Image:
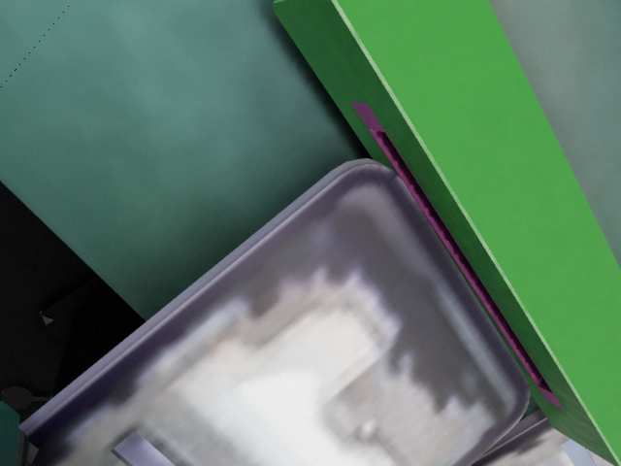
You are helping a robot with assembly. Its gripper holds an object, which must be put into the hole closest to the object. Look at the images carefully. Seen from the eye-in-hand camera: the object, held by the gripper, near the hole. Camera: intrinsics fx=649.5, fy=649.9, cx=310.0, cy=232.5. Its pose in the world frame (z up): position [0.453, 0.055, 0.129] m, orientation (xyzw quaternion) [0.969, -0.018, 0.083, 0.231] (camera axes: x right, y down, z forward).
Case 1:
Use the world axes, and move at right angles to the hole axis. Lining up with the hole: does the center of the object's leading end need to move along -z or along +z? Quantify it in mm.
0 mm

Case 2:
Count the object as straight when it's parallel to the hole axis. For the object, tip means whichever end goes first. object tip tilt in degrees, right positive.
5.8

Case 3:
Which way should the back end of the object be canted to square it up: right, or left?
It should be canted right.

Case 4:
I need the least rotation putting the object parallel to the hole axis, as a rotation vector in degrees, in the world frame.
[-4, 6, 1]

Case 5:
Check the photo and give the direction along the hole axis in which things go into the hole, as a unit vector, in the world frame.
[0.78, 0.52, -0.36]

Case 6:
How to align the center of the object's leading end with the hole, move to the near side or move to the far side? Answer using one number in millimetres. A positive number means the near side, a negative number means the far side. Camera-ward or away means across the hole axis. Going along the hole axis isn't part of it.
0

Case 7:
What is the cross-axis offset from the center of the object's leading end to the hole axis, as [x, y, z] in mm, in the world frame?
[-0.2, 0.1, -0.4]

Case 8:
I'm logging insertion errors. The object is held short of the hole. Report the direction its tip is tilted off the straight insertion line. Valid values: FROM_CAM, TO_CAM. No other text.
TO_CAM

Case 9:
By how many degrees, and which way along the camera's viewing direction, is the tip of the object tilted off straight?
5.0° toward the camera
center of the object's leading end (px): (467, 285)
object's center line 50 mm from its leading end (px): (278, 447)
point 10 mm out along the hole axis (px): (440, 311)
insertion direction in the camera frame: [0.71, -0.68, 0.19]
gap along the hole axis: 2 mm
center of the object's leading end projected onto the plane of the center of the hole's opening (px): (474, 278)
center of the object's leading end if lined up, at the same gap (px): (465, 284)
